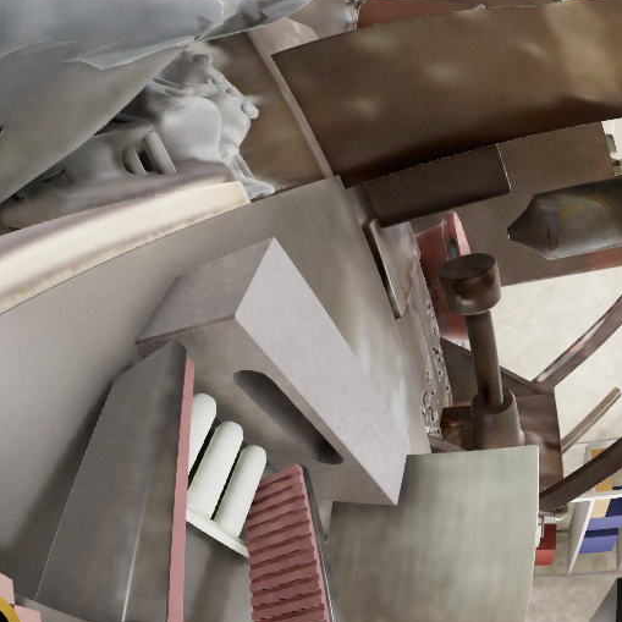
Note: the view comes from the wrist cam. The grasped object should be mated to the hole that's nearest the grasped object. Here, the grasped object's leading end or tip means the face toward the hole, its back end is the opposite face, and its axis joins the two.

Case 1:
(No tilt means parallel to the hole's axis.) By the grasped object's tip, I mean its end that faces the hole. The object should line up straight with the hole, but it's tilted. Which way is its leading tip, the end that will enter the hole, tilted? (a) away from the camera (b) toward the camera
a

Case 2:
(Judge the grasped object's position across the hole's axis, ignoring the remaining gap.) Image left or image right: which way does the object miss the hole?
Image left

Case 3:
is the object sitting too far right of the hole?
no

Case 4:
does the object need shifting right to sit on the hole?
yes

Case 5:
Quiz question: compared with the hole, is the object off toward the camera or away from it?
Away from it

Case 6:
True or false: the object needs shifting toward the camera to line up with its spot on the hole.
True

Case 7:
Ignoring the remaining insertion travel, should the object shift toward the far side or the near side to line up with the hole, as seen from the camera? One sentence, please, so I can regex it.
It should shift toward the near side.
